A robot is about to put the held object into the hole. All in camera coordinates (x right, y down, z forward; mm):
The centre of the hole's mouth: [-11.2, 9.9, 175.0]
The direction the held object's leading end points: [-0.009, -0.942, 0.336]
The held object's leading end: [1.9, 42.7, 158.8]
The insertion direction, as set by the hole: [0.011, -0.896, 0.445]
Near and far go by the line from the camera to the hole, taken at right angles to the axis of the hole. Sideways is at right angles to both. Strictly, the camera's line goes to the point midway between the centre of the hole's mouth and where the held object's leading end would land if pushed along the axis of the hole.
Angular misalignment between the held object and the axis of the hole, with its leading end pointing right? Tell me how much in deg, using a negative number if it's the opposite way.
-1
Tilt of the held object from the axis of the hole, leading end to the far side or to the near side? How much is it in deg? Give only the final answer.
7° to the near side
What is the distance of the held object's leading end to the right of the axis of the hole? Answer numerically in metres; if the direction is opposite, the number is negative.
0.014
